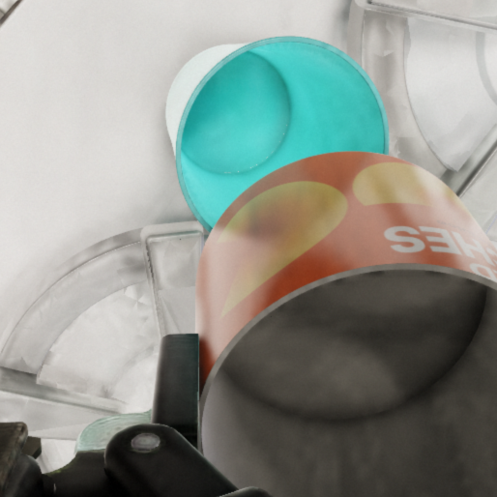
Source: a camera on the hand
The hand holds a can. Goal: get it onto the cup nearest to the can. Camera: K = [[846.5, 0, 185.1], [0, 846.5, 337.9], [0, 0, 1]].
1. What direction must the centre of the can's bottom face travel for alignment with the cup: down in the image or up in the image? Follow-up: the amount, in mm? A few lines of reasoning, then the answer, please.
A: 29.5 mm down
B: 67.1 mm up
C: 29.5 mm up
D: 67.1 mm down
Leading end at (337, 287), cup at (284, 152)
Gap along the axis ≈ 7.5 mm
Pushed straight on, it lands at (328, 276)
Its miss has a component of 126.1 px down in the image
Scale that way ≈ 4.27 px/mm
Offset = 126.1 / 4.27 = 29.5 mm
=> C

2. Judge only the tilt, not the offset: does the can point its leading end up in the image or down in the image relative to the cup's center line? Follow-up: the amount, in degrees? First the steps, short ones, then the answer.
Leading end at (337, 287)
50 mm back along its center line: (377, 416)
If it were straight, that would be at (421, 379)
The difference has a component of 37.1 px down in the image
At about 5.12 px/mm, that's 37.1 / 5.12 = 7.2 mm
Its rear end leans asin(7.2 / 50) = 8° that way, so its leading end points up in the image
=> up, 8 degrees

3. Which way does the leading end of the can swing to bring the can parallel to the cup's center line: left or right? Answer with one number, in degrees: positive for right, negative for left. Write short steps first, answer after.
Leading end at (337, 287)
50 mm back along its center line: (377, 416)
If it were straight, that would be at (421, 379)
The difference has a component of 38.2 px left
At about 5.46 px/mm, that's 38.2 / 5.46 = 7.0 mm
Its rear end leans asin(7.0 / 50) = 8° that way, so its leading end points right
=> -8

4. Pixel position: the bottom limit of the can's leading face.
(325, 403)

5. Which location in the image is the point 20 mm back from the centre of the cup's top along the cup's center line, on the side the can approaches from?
(307, 170)

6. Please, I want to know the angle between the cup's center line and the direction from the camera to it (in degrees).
17 degrees

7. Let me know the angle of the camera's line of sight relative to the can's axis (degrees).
29 degrees

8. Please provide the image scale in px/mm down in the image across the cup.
4.5

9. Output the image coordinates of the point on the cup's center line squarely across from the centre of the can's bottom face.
(292, 158)
